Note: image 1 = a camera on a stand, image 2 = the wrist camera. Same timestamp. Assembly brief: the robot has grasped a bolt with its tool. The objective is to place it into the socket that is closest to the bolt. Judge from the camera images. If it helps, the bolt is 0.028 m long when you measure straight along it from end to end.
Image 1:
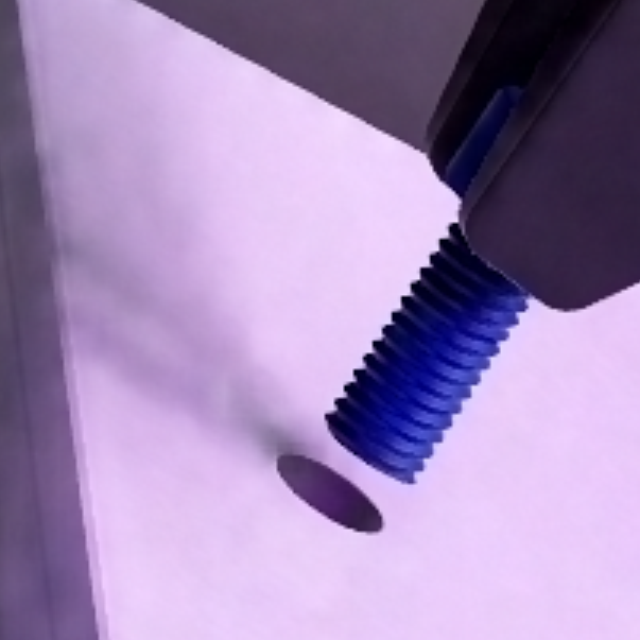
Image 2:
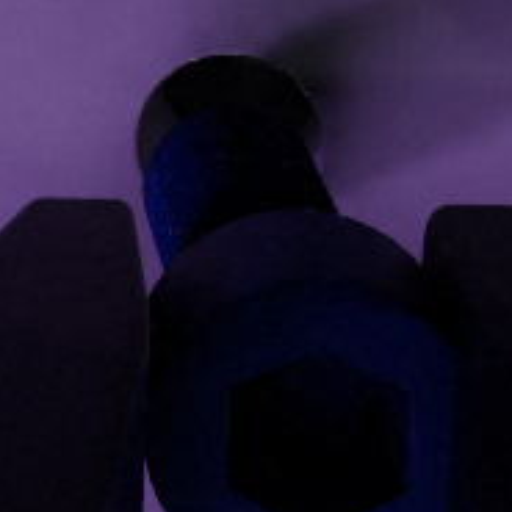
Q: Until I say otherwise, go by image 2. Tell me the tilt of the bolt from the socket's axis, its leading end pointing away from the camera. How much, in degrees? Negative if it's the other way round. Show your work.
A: If it were straight, the bolt would be seen about 18° from end-on
It's seen about 20° from end-on
Its back end leans 20 - 18 = 2° further from the camera, so its leading end points nearer to the camera
Answer: -2
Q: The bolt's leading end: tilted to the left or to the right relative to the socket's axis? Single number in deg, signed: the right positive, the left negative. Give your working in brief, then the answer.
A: Leading end at (229, 184)
20 mm back along its center line: (266, 353)
If it were straight, that would be at (204, 334)
The difference has a component of 64.8 px to the right
At about 24.99 px/mm, that's 64.8 / 24.99 = 2.6 mm
Its back end leans asin(2.6 / 20) = 7° that way, so its leading end points to the left
Answer: -7
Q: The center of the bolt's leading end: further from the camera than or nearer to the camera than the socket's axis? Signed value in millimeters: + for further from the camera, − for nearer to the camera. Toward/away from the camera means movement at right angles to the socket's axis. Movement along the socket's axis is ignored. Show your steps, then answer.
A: Image 2: leading end at (229, 184), socket at (229, 144)
Image 1: leading end at (368, 452), socket at (330, 492)
Let g be the gap along the axis, d the offset away from image 2's camera, and s the offset to the right in image 2
s ≈ 0.3 mm
In image 2 it looks 1.8 mm out along the axis: 0.29 g + 0.96 d = 1.8
In image 1 it looks 3.9 mm out along the axis: 0.94 g + 0.07 d + 0.34 s = 3.9
Solving: g = 4.0 mm, d = 0.7 mm
Answer: 0.7
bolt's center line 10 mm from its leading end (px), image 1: (442, 340)
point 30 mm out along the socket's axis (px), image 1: (549, 169)
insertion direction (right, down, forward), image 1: [-0.53, 0.77, 0.35]
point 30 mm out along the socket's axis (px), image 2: (189, 371)
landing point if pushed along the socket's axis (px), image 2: (233, 159)
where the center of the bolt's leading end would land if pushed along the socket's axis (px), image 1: (338, 495)
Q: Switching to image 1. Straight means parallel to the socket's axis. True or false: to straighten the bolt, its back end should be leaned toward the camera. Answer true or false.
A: true
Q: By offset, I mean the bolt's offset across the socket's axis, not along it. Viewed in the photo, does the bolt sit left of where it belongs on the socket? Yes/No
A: No
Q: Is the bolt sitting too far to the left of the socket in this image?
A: No
